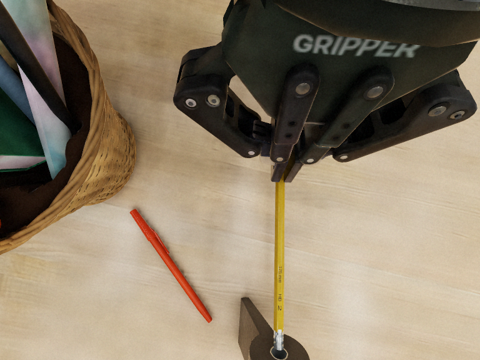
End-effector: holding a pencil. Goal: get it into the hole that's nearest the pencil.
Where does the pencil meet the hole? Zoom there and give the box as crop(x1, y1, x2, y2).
crop(220, 260, 320, 360)
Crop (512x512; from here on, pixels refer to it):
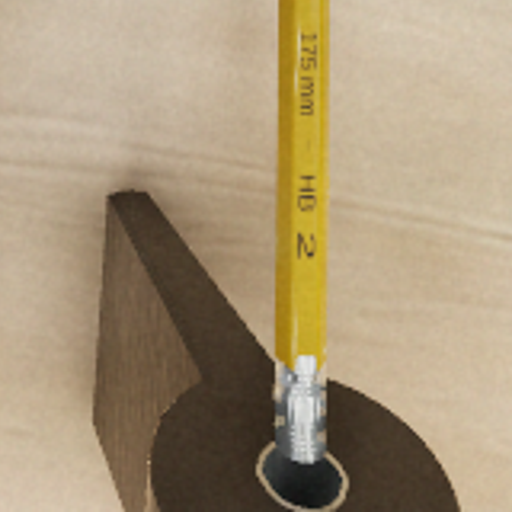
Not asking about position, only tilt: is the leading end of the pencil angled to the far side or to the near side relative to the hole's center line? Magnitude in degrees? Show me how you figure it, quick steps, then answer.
If it were straight, the pencil would be seen about 54° from end-on
It's seen about 58° from end-on
Its rear end leans 58 - 54 = 4° to the far side, so its leading end points to the near side
Answer: 4 degrees to the near side
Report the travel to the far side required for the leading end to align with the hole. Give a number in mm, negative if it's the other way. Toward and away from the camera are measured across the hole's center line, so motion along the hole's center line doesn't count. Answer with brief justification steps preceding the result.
Leading end at (300, 444), hole at (301, 475)
Gap along the axis ≈ 4.7 mm
Pushed straight in, it lands at (298, 477)
Its miss has a component of 2.8 px to the near side
Scale that way ≈ 5.27 px/mm
Offset = 2.8 / 5.27 = 0.5 mm
Answer: 0.5
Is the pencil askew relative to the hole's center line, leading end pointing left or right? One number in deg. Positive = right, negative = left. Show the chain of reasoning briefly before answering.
Leading end at (300, 444)
50 mm back along its center line: (303, 90)
If it were straight, that would be at (320, 102)
The difference has a component of 17.9 px left
At about 6.75 px/mm, that's 17.9 / 6.75 = 2.7 mm
Its rear end leans asin(2.7 / 50) = 3° that way, so its leading end points right
Answer: 3
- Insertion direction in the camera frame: [-0.07, 1.00, -0.04]
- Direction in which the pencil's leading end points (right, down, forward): [-0.03, 0.99, -0.13]
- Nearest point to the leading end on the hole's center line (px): (303, 442)
